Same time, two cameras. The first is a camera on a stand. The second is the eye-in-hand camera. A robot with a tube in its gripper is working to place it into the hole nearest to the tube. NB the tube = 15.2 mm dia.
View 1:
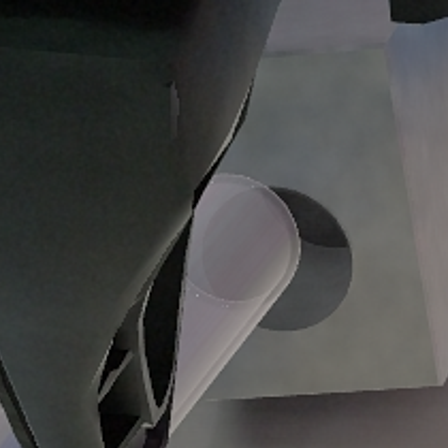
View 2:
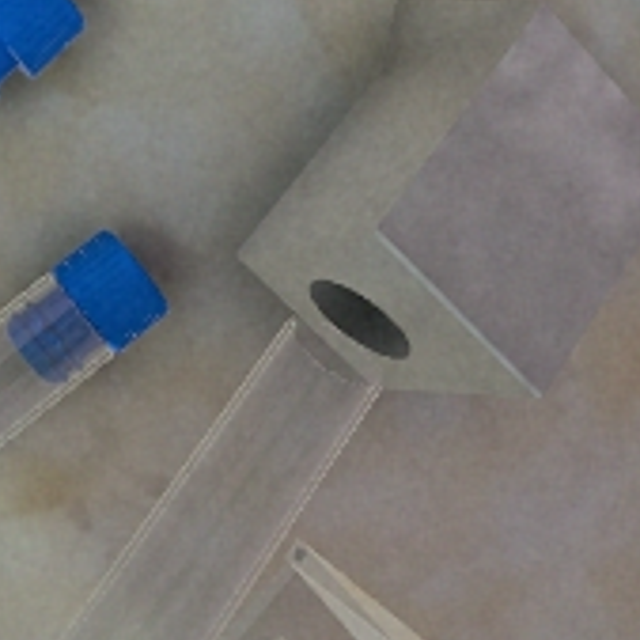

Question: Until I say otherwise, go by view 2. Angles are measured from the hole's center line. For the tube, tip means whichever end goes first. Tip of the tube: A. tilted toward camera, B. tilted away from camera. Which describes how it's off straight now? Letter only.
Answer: B
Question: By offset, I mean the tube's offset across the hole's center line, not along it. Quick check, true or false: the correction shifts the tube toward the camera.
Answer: False
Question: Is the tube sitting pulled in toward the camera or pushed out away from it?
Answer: Pulled in toward the camera, 5.8 mm.
